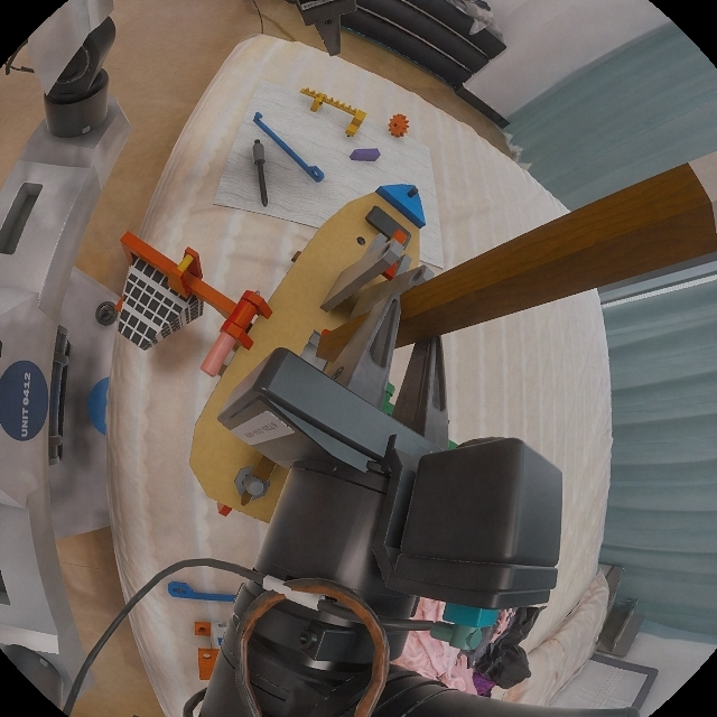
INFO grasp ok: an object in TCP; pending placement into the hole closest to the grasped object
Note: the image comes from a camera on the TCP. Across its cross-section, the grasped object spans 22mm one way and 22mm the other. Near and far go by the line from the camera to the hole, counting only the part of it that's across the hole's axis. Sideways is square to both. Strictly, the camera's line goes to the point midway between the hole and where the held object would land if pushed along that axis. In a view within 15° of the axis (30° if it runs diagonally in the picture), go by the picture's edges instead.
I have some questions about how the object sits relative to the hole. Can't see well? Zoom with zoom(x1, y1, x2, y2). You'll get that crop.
zoom(250, 300, 370, 420)
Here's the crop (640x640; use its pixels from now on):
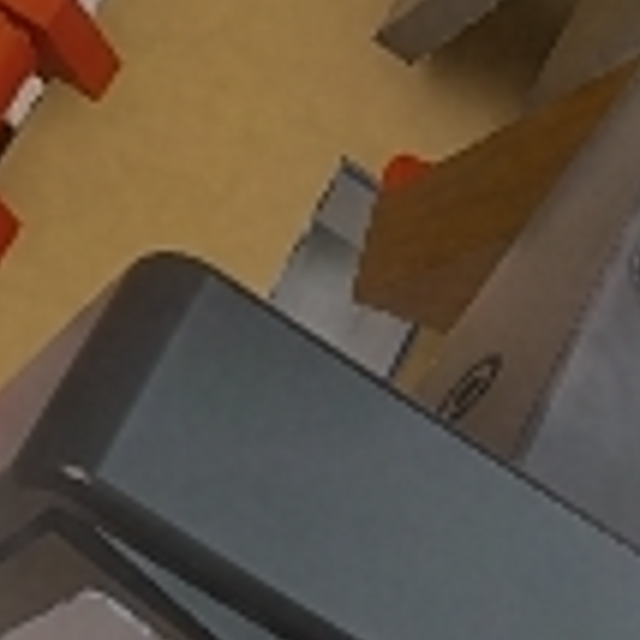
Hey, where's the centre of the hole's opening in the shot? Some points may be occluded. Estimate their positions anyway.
[363, 281]
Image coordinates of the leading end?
[430, 254]
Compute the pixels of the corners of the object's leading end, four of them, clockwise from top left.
[381, 159], [511, 209], [480, 348], [345, 302]
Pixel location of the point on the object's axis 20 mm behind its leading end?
[495, 226]
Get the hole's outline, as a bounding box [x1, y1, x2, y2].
[252, 158, 467, 407]
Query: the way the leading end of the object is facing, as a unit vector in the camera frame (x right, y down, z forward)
[-0.50, 0.16, 0.85]
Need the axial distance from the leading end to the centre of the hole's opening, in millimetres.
26.6 mm
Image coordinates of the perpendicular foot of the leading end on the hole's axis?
[432, 250]
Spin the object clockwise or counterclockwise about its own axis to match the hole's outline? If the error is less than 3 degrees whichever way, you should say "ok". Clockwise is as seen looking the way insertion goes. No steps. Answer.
Clockwise
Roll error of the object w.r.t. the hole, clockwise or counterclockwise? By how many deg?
Counterclockwise, 14 degrees
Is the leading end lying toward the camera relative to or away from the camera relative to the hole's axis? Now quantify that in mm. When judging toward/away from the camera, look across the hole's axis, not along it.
Toward, 0.5 mm
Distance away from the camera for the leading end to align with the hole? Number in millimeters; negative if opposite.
0.5
